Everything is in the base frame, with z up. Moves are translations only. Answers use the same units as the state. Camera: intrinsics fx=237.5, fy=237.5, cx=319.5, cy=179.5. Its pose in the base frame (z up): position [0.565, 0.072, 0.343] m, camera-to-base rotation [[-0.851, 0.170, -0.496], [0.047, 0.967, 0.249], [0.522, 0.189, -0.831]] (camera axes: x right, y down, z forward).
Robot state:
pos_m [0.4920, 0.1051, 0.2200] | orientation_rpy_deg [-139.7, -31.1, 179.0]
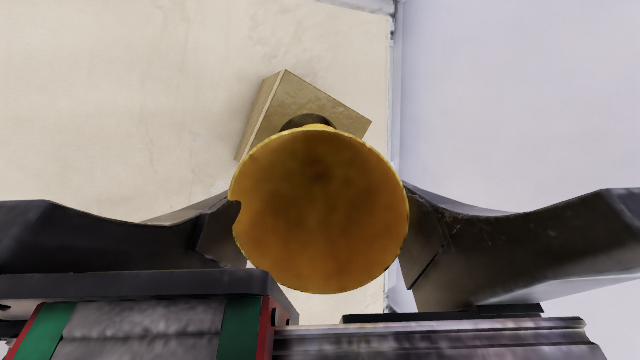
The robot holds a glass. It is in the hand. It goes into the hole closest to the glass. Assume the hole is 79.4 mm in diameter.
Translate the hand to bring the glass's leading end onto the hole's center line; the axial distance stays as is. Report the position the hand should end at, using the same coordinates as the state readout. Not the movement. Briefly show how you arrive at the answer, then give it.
Now at [0.4920, 0.1051, 0.2200]
Move by [0.0056, -0.0083, -0.0004]
x: 0.4920 + 0.0056 = 0.4976
y: 0.1051 - 0.0083 = 0.0968
z: 0.2200 - 0.0004 = 0.2196
Final answer: [0.4976, 0.0968, 0.2196]
